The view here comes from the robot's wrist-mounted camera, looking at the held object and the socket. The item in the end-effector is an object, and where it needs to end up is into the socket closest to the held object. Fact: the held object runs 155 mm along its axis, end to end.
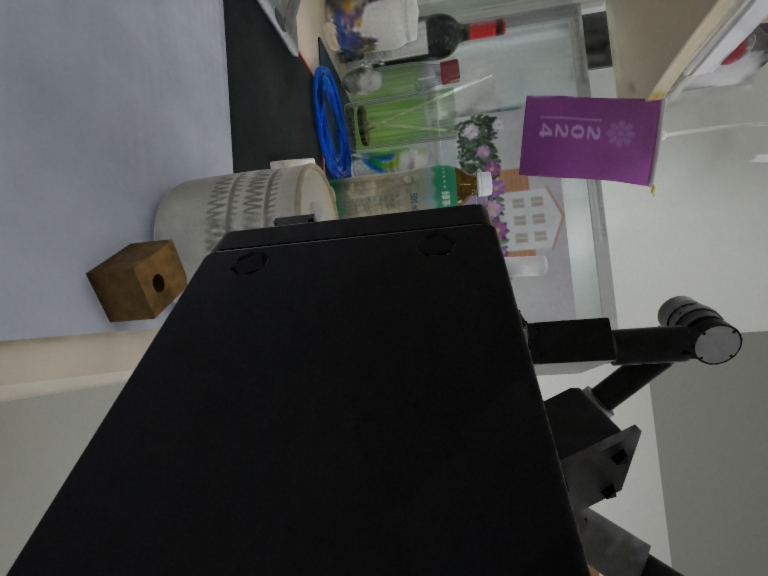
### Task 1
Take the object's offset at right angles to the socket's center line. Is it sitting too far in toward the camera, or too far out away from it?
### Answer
Too far out away from it
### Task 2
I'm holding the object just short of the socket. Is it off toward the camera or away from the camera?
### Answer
It's off away from the camera.
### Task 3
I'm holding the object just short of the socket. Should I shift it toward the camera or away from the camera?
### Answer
I should shift it toward the camera.
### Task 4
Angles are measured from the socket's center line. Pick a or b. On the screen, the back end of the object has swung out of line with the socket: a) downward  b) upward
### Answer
a
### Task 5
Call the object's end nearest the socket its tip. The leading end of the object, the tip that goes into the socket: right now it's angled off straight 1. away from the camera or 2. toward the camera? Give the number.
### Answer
1
